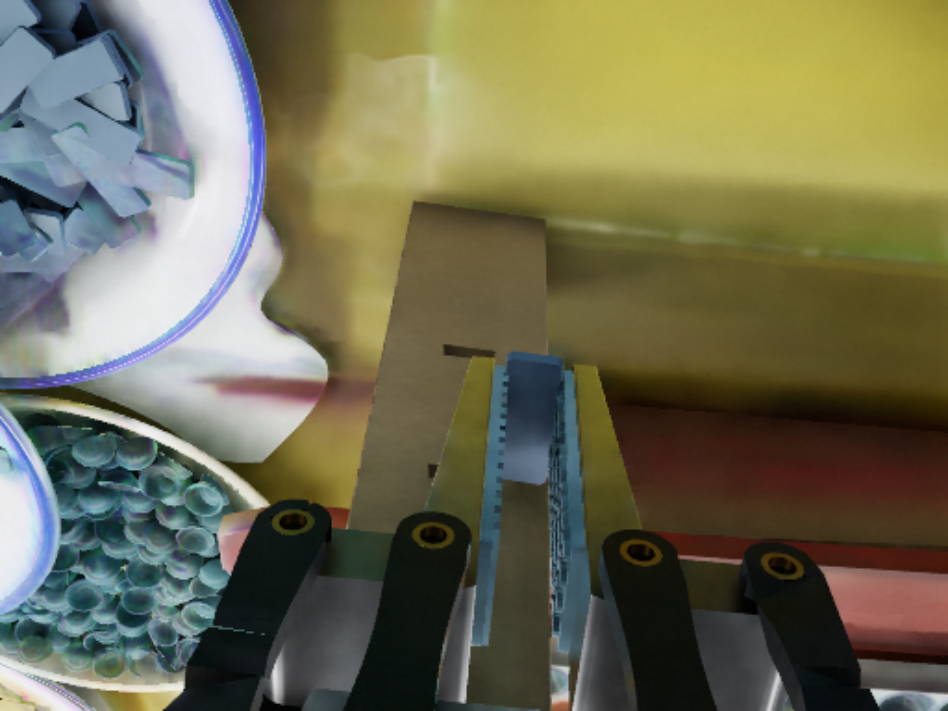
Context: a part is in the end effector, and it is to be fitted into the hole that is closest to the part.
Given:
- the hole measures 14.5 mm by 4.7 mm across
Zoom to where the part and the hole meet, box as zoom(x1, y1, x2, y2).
zoom(330, 300, 640, 610)
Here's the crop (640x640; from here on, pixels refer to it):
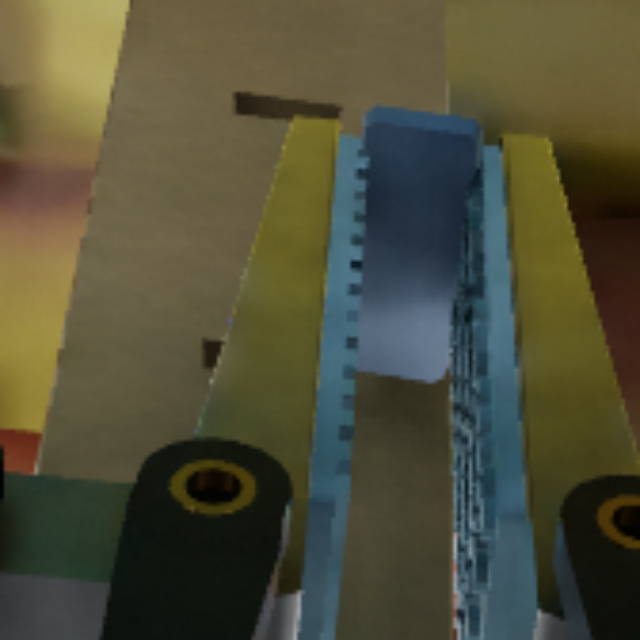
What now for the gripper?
Swing the part's rear end 4.0° right, pivoting on its leading end. Twist it 5.6° counterclockwise, as seen from its rear end. Move the part 14 mm left and 5 mm away from the camera. Then guide it straight in.
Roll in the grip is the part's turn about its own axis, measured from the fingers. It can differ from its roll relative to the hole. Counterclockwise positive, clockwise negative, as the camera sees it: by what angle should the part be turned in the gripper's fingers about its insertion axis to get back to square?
4.5°
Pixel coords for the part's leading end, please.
[392, 371]
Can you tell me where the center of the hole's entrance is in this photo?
[264, 361]
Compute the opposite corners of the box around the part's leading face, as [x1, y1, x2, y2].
[339, 356, 446, 385]
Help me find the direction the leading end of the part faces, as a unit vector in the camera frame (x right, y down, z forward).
[-0.06, 0.80, 0.60]
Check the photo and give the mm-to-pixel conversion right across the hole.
8.8
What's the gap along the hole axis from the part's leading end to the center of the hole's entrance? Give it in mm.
8 mm
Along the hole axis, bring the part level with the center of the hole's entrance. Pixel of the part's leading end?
[381, 420]
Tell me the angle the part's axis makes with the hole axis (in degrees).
4.1°
